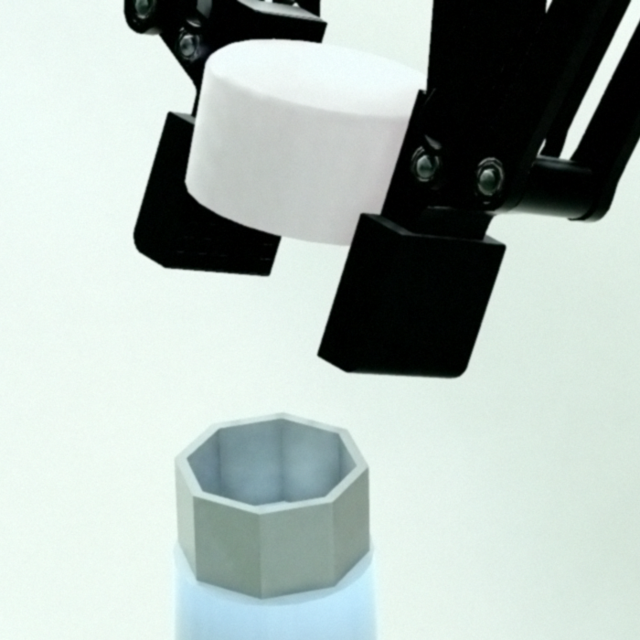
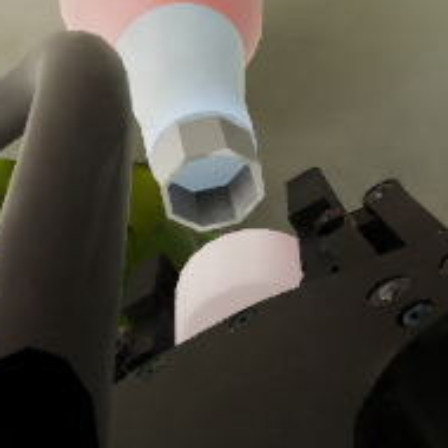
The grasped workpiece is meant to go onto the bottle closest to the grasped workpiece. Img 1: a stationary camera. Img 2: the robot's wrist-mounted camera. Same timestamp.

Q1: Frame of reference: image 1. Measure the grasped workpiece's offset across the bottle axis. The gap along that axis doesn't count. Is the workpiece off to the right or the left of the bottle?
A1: It's off to the right.
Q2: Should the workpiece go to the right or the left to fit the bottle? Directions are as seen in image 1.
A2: It should go to the left.
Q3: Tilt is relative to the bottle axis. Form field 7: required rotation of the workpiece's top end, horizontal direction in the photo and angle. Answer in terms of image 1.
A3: Left, 11°
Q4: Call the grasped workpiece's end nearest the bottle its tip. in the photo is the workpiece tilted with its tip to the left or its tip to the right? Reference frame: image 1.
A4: left
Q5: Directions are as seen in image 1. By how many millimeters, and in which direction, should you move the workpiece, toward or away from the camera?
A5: 1 mm away from the camera
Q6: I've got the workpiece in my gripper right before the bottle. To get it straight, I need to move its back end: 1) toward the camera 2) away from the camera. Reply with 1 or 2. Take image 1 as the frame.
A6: 1
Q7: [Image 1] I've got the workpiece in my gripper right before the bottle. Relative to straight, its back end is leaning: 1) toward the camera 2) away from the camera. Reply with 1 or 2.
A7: 2
